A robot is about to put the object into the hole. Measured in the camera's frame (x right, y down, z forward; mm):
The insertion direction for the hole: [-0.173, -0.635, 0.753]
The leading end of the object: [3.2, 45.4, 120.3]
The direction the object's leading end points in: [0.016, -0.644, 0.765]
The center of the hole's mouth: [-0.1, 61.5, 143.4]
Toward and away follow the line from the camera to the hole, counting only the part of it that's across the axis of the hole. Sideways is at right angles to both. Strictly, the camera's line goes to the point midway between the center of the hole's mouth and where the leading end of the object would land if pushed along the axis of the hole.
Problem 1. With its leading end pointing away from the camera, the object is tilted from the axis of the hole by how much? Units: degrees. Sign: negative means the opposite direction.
1

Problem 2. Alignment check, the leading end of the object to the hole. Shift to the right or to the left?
left

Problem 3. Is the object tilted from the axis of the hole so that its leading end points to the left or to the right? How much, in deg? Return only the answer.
right, 11°

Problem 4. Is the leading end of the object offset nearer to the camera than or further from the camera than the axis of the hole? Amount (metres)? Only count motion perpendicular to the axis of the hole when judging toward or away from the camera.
nearer, 0.027 m
